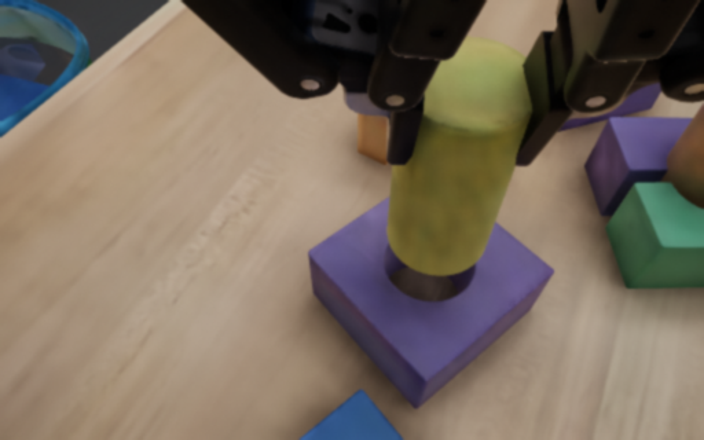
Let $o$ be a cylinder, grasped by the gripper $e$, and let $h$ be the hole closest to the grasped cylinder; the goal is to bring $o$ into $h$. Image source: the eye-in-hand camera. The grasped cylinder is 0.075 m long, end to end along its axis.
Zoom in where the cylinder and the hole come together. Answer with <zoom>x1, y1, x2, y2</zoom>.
<zoom>290, 0, 690, 400</zoom>
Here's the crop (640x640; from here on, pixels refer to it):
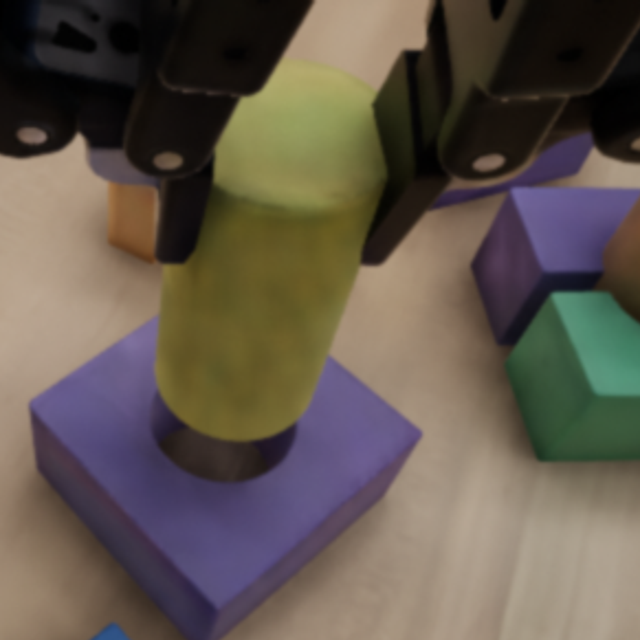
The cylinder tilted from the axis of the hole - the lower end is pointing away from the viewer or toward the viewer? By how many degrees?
1.2° away
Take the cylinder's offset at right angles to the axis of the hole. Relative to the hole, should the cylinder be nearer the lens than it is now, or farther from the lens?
Farther
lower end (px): (234, 372)
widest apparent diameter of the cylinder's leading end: 161 px
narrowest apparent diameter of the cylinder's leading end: 131 px
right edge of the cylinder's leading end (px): (314, 390)
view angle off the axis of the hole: 32.4°
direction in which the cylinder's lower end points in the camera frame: [0.01, 0.57, 0.82]
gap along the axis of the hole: 27.0 mm
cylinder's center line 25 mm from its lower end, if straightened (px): (248, 307)
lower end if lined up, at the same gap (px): (235, 359)
